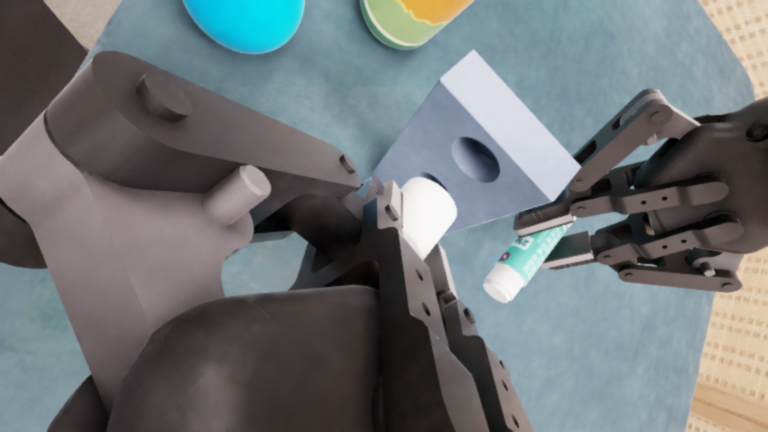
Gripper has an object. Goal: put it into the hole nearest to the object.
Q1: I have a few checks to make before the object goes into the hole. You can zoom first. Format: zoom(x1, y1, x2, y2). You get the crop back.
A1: zoom(380, 70, 550, 240)
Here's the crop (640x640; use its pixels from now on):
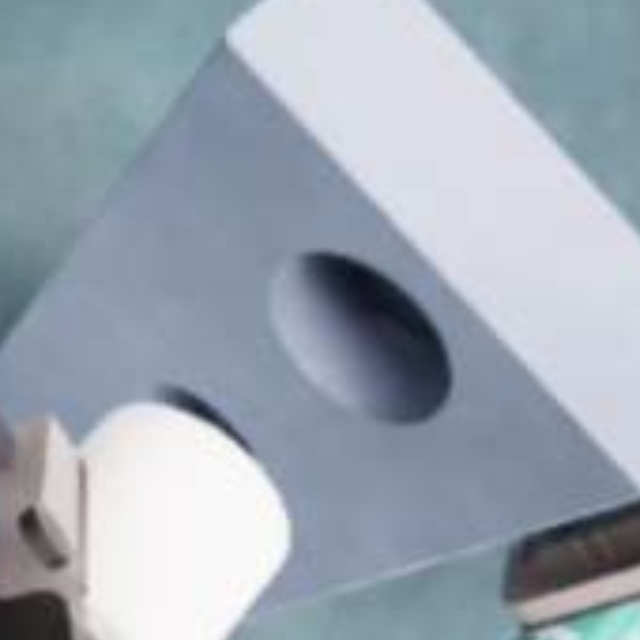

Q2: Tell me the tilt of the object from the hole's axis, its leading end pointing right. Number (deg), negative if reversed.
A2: -3

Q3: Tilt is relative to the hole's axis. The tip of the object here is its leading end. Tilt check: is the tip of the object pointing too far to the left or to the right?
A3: left

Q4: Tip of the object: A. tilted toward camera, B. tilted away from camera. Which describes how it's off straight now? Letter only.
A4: B

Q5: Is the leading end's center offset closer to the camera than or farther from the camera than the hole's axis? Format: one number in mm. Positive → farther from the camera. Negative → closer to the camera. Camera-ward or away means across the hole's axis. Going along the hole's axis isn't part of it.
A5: -4

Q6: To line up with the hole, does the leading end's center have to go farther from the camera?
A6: yes
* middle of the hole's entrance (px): (356, 341)
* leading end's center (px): (189, 494)
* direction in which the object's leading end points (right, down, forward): [0.60, -0.65, 0.46]
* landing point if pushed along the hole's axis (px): (360, 318)
